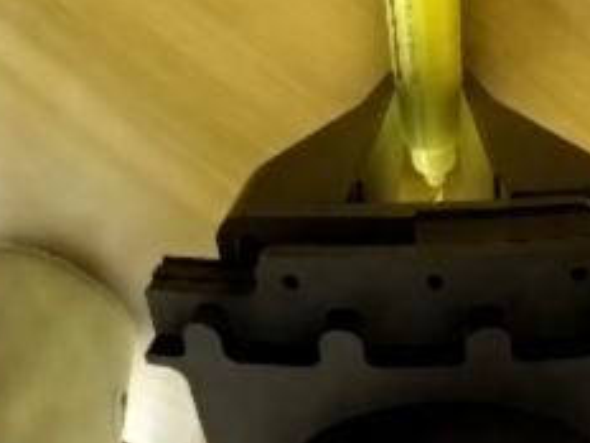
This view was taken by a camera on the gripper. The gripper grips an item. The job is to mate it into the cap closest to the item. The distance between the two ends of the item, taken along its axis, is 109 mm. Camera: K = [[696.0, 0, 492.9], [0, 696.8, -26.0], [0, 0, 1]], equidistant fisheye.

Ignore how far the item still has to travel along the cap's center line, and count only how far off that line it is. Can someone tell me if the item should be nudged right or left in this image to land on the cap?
It should be nudged left.

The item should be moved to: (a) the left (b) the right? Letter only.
a
